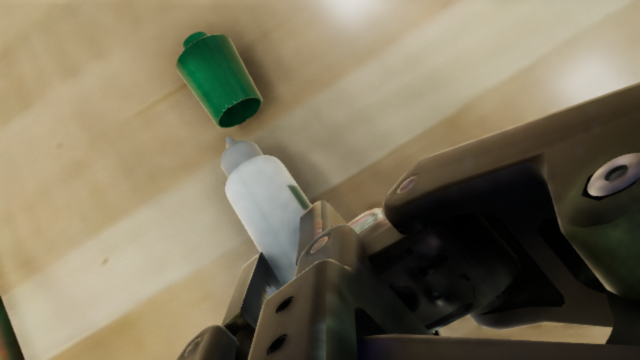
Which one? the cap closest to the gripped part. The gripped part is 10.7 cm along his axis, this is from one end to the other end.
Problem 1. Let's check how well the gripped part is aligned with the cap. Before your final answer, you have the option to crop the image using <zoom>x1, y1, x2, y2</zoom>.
<zoom>160, 80, 360, 280</zoom>
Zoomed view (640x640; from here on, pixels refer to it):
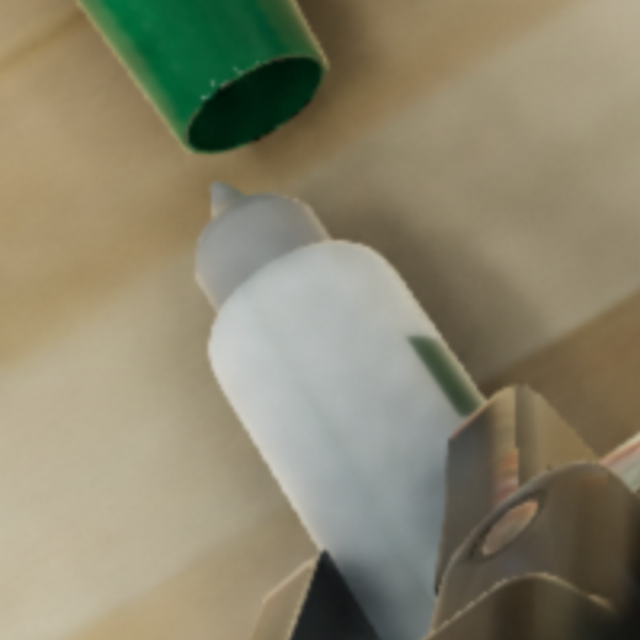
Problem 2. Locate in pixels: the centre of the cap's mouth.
[255, 105]
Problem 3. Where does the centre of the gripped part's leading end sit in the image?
[216, 185]
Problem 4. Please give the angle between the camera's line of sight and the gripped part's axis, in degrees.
54°
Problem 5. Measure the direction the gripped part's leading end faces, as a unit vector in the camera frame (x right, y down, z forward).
[-0.52, -0.72, 0.47]
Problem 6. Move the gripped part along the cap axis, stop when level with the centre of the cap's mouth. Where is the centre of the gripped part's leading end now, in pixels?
[191, 144]
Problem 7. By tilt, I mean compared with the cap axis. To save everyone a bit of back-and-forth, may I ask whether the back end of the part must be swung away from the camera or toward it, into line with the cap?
Away
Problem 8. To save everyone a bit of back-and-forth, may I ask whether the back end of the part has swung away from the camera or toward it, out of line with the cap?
Toward
